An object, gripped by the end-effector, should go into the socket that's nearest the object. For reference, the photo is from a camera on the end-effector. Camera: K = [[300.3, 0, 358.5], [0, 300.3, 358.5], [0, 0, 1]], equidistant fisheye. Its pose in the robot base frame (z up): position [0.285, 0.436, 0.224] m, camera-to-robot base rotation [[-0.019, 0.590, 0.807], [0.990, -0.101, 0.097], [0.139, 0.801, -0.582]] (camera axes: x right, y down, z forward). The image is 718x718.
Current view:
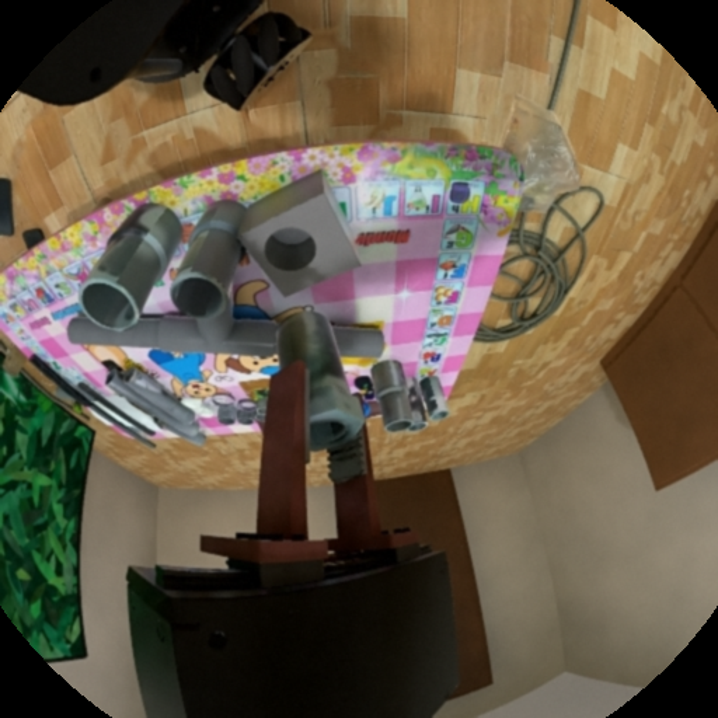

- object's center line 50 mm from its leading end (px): [318, 406]
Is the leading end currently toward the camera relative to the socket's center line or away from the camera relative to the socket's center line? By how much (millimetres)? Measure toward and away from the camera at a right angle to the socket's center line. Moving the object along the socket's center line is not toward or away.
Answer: away, 17 mm
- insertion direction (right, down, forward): [-0.14, -0.80, 0.58]
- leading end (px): [304, 333]
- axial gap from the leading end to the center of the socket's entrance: 59 mm
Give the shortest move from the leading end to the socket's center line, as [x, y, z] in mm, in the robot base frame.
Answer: [-18.1, -6.7, 0.0]
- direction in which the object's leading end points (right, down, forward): [-0.25, -0.73, 0.64]
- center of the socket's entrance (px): [290, 250]
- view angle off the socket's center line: 33°
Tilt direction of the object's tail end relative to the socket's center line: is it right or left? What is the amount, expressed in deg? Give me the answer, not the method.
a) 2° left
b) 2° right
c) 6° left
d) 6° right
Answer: d
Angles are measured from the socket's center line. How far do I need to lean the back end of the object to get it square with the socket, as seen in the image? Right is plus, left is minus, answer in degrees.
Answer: -6°
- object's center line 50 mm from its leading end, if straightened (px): [307, 413]
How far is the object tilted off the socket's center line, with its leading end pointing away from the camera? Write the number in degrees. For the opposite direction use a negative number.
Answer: 6
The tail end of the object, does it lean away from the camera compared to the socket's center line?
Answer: no
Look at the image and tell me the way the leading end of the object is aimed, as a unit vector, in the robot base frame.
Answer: [0.09, -0.11, -0.99]
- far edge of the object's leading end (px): [304, 352]
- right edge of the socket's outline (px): [316, 250]
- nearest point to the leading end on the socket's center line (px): [287, 311]
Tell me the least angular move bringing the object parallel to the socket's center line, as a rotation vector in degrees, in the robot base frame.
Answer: [7, 5, 0]
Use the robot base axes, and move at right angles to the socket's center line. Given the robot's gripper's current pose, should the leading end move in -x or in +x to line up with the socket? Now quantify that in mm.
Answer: -x, 18 mm
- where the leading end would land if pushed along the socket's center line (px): [302, 270]
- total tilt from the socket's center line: 8°
